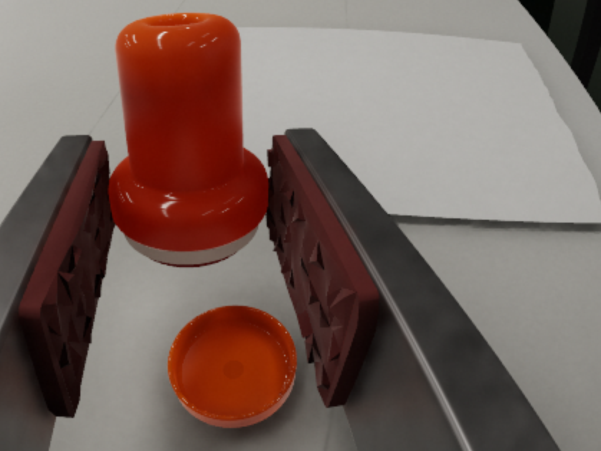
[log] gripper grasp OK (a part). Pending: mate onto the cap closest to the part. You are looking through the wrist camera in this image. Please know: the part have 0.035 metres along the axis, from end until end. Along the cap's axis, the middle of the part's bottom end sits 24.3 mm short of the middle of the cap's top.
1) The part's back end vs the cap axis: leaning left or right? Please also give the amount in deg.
6.8° right
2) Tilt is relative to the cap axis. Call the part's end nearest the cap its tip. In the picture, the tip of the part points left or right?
left
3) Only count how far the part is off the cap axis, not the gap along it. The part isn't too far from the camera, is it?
Yes, it is.
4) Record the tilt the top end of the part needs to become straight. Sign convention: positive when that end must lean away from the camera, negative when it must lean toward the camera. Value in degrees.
-12.8°
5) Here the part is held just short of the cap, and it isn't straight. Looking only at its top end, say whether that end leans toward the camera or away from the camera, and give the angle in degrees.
Away from the camera, 12.8°
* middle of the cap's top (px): [231, 359]
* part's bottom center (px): [191, 229]
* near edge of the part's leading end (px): [201, 270]
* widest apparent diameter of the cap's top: 131 px
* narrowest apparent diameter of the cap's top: 114 px
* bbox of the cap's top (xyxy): [166, 304, 297, 420]
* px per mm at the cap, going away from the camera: 4.6
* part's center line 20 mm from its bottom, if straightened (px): [170, 138]
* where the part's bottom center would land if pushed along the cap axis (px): [207, 300]
